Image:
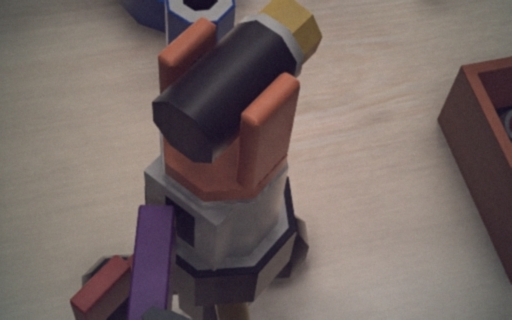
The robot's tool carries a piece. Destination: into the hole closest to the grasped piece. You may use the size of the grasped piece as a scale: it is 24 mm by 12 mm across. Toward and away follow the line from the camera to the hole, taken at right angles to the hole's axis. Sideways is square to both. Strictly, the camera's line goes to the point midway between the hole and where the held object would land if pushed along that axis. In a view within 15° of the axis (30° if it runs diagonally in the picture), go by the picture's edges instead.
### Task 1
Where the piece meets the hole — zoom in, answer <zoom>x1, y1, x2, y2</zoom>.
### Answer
<zoom>10, 120, 210, 320</zoom>
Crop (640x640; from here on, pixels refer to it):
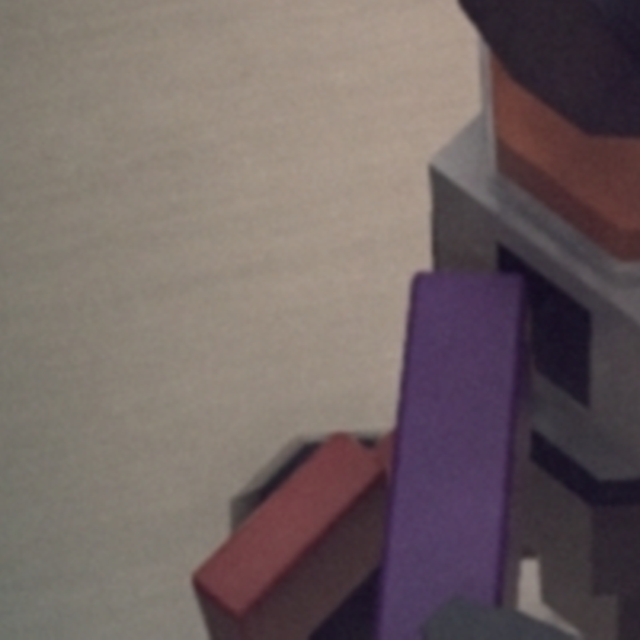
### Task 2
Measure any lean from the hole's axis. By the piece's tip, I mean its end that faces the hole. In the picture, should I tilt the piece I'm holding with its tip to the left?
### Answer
No
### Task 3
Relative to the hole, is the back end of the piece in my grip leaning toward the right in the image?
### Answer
Yes
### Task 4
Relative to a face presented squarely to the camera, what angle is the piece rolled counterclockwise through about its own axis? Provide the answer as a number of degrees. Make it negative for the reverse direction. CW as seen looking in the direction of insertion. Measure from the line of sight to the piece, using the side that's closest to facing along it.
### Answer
5.7
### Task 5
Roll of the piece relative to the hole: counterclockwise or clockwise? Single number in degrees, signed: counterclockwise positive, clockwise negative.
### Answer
1.9
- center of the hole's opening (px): (544, 329)
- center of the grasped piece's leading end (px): (476, 323)
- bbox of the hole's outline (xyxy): [494, 237, 592, 416]
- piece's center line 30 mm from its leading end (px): (452, 583)
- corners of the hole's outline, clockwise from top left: (494, 237), (592, 311), (591, 416), (500, 346)
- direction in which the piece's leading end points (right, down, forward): [0.02, -0.84, 0.54]
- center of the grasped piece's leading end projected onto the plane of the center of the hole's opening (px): (505, 293)
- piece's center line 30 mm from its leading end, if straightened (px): (279, 522)
